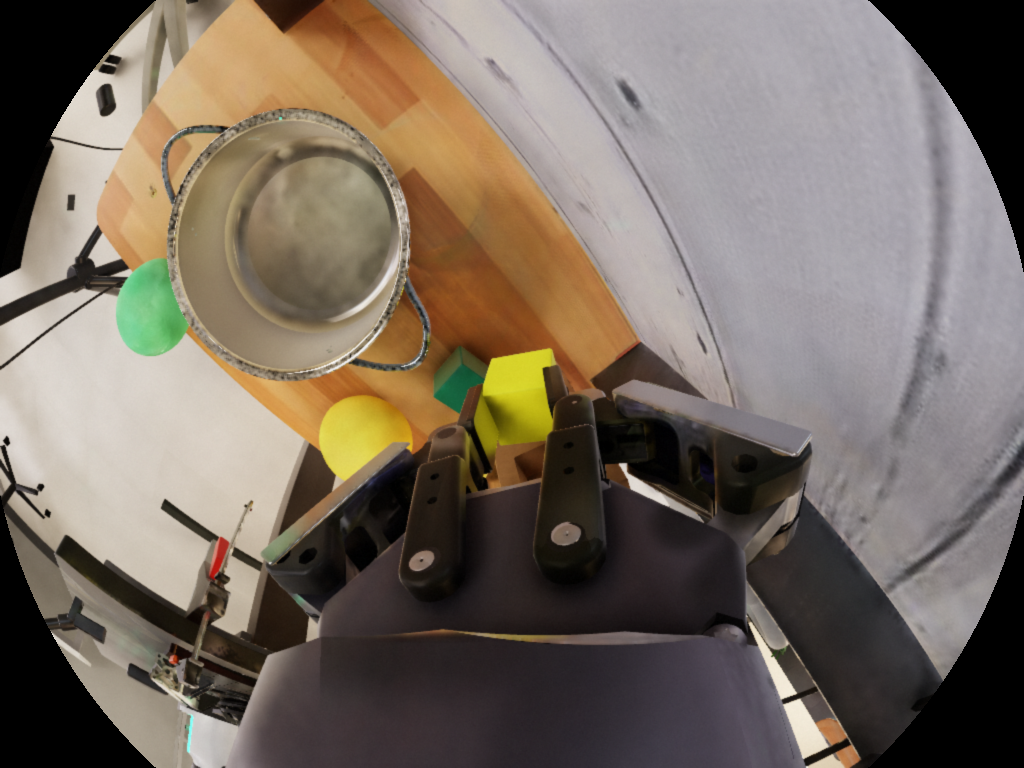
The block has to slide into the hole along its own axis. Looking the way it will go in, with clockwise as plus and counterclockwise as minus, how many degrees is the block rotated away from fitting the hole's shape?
+18°
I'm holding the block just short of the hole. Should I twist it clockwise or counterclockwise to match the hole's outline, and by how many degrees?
Counterclockwise, 18 degrees.
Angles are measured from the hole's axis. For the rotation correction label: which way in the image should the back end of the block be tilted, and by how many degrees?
Left, 7°
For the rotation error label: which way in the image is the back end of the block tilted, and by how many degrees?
Right, 7°
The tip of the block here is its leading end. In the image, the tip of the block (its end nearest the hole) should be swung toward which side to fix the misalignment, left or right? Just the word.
right
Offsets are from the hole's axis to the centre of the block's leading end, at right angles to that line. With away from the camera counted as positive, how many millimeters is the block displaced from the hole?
14.4 mm
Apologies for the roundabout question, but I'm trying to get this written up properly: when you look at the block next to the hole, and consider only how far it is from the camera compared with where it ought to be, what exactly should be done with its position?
Move it closer to the camera
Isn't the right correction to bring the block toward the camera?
Yes
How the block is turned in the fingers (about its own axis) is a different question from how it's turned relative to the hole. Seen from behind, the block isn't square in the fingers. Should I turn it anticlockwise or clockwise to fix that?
anticlockwise
